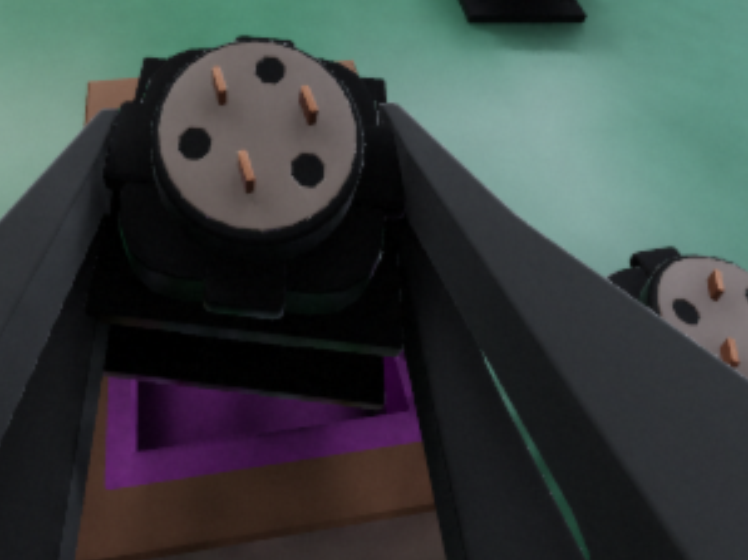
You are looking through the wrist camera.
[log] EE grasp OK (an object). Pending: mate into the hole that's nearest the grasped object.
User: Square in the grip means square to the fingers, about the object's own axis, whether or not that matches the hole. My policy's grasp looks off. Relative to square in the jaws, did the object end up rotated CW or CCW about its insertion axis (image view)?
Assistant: CW
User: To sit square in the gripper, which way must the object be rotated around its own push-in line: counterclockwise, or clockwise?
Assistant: It must be rotated counterclockwise, by 7 degrees.
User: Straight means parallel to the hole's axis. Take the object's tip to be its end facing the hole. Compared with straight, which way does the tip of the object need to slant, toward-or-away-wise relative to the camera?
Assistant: Toward the camera
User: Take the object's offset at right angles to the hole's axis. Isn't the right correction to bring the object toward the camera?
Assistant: No
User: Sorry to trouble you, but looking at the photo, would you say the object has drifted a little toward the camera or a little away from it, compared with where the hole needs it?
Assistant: toward
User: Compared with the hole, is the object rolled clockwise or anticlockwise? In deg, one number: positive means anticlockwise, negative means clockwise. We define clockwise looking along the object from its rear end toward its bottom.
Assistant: -13
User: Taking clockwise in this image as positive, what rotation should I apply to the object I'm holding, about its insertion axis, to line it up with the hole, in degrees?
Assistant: -13°
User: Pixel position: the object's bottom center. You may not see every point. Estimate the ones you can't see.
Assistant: [250, 230]
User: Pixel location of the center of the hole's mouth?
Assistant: [252, 275]
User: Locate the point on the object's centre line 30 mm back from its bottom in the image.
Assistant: [256, 146]
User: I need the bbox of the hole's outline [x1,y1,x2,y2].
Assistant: [130, 153, 410, 452]
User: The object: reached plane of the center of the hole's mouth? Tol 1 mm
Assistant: No
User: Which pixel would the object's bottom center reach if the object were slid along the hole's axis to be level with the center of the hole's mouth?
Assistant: [247, 285]
